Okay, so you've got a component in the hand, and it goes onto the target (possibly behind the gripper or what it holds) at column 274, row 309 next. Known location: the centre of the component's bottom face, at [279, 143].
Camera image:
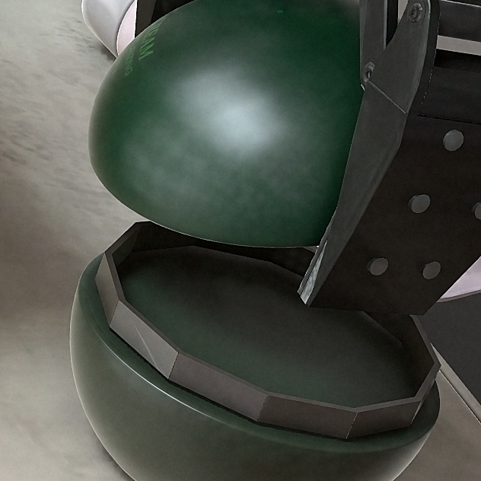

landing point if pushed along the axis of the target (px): [237, 253]
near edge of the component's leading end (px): [249, 250]
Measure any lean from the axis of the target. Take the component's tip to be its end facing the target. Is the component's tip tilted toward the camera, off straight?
No.
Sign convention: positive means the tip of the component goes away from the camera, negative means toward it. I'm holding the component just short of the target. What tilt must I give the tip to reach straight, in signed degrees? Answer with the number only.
-12.1
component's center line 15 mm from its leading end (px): [280, 77]
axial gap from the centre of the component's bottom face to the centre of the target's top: 26 mm
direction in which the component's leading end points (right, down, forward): [0.00, 0.79, 0.61]
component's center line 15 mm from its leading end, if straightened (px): [305, 76]
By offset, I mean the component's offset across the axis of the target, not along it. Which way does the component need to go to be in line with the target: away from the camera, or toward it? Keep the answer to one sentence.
It needs to go toward the camera.
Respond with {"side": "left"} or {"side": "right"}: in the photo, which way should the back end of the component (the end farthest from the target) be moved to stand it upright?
{"side": "right"}
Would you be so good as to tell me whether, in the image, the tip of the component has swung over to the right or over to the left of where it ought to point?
It has swung 17.7° over to the right.
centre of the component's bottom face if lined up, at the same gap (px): [319, 196]
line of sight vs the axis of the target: 64.3°
